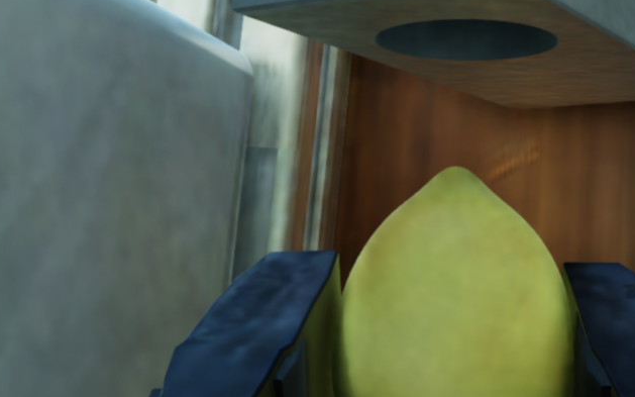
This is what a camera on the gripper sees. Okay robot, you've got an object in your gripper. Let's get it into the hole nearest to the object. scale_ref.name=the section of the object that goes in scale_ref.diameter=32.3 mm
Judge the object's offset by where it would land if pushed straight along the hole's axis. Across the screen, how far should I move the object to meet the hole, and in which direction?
1.8 mm to the right
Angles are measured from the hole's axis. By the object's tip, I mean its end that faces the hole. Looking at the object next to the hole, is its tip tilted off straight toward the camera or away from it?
Its tip is tilted off away from the camera.
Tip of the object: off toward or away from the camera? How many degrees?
Away, 12°
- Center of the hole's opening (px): (467, 41)
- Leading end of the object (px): (456, 167)
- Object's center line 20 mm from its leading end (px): (454, 278)
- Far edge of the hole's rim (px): (466, 60)
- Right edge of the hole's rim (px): (560, 42)
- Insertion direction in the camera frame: [0.02, -0.98, 0.19]
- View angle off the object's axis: 71°
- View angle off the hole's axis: 77°
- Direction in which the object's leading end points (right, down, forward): [0.02, -0.92, 0.39]
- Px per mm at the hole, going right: 5.5
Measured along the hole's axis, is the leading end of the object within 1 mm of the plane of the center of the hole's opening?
No
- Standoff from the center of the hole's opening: 23.1 mm
